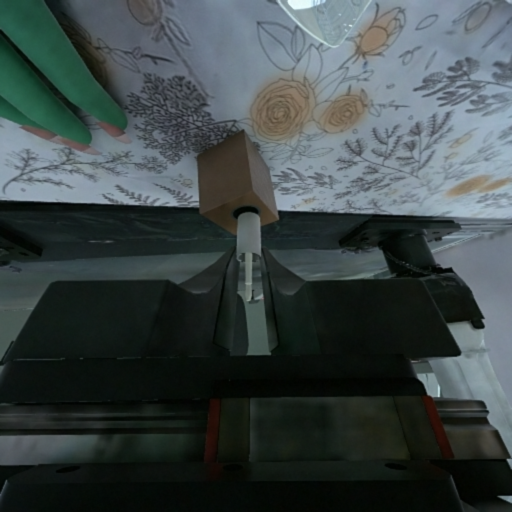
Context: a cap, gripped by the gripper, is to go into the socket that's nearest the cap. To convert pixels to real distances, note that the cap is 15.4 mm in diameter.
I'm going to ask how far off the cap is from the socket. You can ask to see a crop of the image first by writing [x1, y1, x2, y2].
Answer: [170, 170, 290, 290]
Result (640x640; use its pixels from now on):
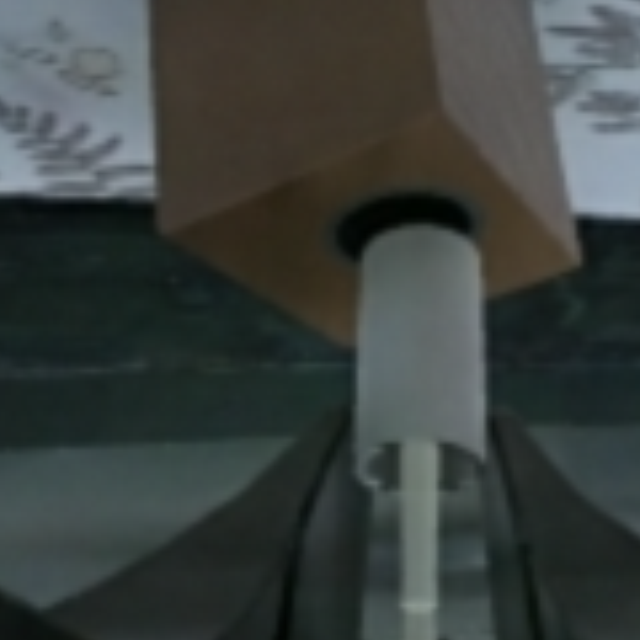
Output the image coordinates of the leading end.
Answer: (421, 259)
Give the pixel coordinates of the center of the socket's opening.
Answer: (404, 232)
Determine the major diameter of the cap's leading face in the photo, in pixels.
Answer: 118 px
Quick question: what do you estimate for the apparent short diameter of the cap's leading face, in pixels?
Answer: 71 px
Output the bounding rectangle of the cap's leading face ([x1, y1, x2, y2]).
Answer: [362, 221, 480, 293]
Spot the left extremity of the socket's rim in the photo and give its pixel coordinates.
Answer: (336, 241)
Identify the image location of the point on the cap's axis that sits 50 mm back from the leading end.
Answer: (418, 629)
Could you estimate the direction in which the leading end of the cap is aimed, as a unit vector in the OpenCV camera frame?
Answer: [-0.01, -0.90, 0.44]
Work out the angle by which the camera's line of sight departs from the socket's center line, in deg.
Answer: 59.0 deg
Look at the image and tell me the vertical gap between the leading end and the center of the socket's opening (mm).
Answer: 3.1 mm
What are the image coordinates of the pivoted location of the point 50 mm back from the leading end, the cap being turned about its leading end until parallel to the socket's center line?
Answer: (472, 638)
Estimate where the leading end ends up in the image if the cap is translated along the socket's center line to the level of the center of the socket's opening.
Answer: (418, 238)
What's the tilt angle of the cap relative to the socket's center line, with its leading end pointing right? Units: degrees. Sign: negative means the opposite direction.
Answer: +6.7
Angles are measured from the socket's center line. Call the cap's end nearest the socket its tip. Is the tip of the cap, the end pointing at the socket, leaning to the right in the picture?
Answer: Yes
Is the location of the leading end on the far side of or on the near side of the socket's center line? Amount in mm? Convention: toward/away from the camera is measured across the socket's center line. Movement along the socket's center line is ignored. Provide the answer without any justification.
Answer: far side, 1.9 mm
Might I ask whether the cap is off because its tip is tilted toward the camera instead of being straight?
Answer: No
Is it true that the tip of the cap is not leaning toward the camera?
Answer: Yes
